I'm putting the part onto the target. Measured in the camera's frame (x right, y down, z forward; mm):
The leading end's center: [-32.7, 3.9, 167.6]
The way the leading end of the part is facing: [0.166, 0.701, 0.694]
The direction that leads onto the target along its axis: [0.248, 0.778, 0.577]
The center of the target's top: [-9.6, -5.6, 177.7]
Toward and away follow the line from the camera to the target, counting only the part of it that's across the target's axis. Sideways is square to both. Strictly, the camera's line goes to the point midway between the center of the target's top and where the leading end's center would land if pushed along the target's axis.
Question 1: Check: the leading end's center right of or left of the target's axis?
Left

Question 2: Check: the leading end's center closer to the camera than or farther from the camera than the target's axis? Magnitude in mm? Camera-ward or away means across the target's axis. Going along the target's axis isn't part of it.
Closer, 5.9 mm

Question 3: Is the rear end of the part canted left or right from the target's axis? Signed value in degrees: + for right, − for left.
1.9

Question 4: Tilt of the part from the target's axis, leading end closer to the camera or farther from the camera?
Farther
